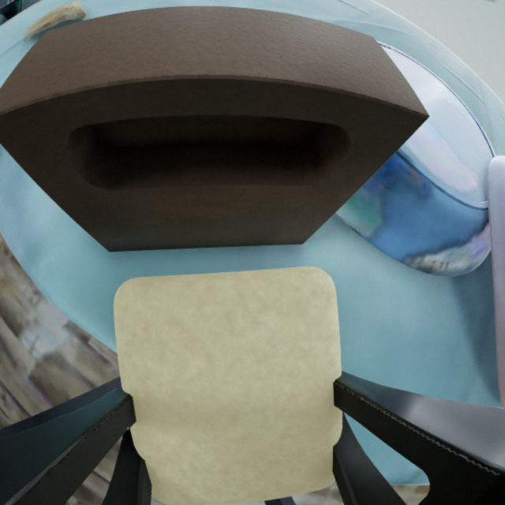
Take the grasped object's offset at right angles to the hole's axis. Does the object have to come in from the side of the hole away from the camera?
Yes
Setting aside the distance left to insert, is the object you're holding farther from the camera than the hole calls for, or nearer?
Farther
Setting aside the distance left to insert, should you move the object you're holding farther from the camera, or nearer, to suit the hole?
Nearer
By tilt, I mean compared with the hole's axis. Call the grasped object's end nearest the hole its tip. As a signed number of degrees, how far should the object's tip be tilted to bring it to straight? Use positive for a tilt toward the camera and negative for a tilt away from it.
-6°
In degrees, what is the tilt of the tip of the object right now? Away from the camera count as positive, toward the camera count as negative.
-6°
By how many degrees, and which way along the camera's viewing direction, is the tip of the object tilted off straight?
6° toward the camera
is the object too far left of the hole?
no
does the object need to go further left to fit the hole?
yes
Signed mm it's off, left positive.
-2.5 mm
